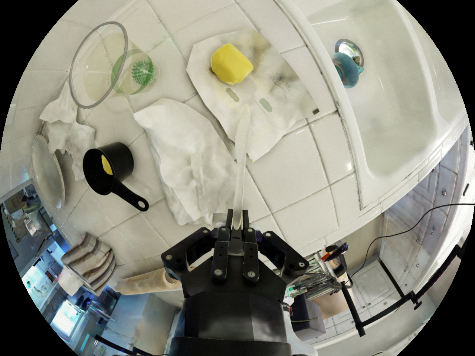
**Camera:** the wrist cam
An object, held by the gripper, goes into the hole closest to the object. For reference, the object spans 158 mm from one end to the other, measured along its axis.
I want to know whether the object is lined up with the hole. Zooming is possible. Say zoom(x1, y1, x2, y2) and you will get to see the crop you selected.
zoom(190, 160, 290, 260)
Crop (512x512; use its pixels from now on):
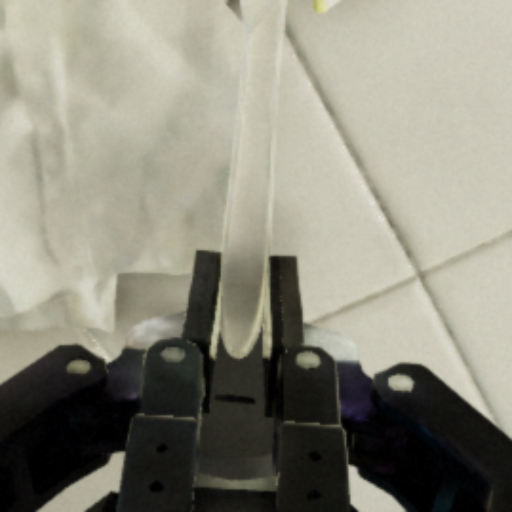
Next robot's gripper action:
Shift the object 4.0 mm away from the viewer. Then guide it straight in.
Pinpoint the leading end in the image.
(237, 357)
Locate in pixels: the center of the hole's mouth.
(234, 398)
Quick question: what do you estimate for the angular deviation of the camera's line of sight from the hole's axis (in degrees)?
47
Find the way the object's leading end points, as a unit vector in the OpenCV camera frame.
[-0.07, 0.93, 0.35]
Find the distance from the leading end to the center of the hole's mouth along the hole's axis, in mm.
19.1
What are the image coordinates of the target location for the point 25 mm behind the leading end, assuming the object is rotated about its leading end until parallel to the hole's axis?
(241, 280)
